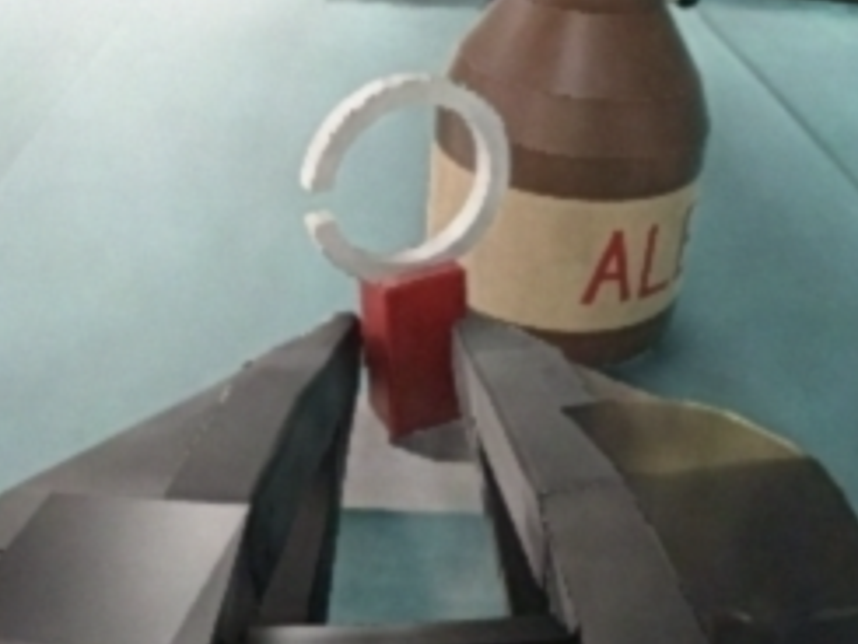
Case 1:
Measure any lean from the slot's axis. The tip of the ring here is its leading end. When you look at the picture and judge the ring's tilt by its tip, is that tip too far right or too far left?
The tip is too far right.

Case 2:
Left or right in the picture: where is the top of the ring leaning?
Left

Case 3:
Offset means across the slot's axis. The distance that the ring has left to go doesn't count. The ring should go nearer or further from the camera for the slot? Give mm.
Further, 3.4 mm.

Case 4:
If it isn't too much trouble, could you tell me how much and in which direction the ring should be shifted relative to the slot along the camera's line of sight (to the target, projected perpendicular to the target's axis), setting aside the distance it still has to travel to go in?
3.4 mm away from the camera

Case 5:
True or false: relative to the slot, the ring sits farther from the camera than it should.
False

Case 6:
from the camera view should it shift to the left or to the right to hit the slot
to the right

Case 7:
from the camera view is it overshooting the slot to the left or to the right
to the left

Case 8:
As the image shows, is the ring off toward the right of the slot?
No

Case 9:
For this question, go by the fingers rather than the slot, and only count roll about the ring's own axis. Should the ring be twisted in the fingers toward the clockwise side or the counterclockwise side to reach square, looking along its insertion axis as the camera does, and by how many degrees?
the clockwise side, 24 degrees

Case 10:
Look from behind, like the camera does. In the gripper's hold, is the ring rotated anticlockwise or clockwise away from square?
It's rotated anticlockwise by 24 degrees.

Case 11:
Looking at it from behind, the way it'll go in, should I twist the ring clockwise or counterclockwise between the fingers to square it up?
clockwise
